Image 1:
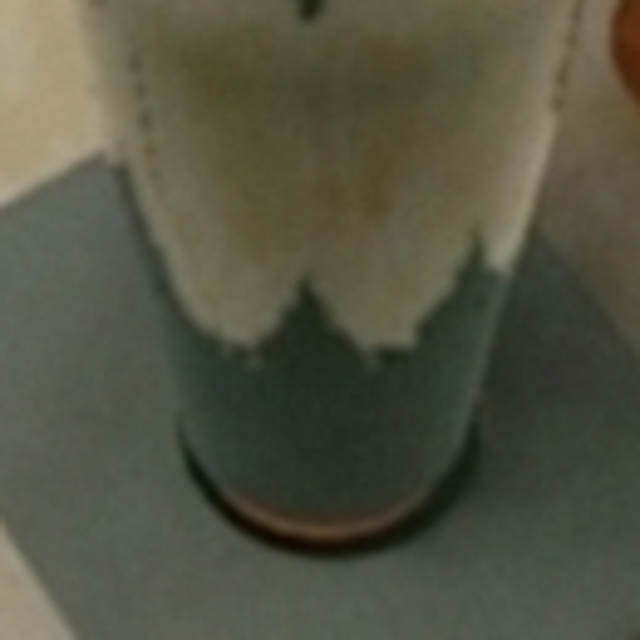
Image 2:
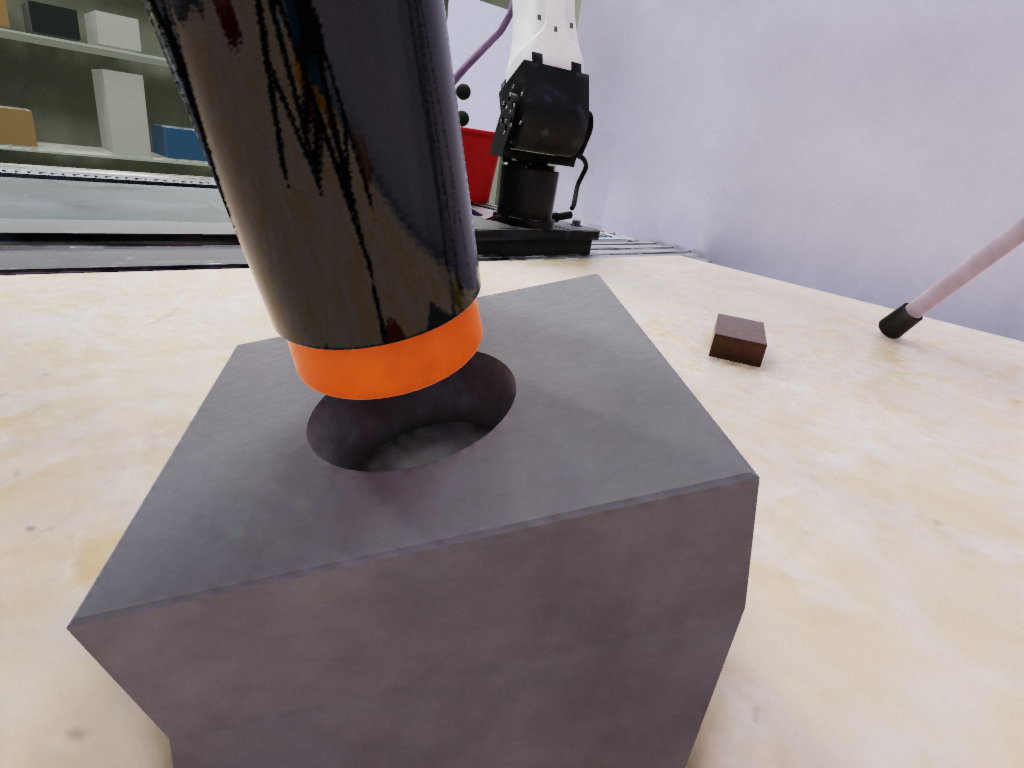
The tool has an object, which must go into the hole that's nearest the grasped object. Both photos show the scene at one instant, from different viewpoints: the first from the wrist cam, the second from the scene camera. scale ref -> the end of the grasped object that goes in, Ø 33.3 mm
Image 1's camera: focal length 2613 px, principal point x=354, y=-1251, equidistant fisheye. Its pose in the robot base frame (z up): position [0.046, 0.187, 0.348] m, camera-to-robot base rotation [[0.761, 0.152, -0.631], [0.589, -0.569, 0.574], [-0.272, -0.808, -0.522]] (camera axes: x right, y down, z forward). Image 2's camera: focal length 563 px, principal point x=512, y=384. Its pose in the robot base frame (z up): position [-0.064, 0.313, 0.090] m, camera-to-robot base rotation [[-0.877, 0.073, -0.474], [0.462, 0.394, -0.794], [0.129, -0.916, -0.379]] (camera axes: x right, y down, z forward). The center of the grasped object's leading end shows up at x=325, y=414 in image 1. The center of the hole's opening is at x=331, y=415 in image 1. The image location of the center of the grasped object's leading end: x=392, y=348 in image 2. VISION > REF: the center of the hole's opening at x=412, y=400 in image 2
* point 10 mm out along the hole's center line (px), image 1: x=331, y=401
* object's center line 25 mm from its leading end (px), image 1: x=325, y=362
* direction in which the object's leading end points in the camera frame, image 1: [-0.01, 0.77, 0.64]
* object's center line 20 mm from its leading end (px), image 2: x=363, y=234
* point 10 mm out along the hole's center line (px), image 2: x=397, y=351
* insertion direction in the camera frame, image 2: [0.15, 0.84, 0.53]
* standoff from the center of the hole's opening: 10 mm
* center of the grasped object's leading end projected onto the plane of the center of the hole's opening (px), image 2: x=407, y=397
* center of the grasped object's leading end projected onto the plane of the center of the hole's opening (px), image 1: x=326, y=428
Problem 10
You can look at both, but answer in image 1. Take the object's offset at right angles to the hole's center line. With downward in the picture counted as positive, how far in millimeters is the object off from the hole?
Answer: +2 mm
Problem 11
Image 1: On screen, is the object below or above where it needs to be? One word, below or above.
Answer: below
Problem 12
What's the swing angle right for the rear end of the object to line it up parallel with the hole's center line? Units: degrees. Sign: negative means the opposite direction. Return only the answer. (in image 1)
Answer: -1
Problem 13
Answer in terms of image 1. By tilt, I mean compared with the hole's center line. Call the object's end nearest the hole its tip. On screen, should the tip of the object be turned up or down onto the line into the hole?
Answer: up
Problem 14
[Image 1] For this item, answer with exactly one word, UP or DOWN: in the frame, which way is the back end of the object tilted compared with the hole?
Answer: UP
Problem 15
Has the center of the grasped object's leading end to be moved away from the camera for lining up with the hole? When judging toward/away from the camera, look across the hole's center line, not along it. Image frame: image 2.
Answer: no
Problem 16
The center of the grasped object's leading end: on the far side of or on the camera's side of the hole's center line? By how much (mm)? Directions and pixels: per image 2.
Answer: 2 mm to the far side
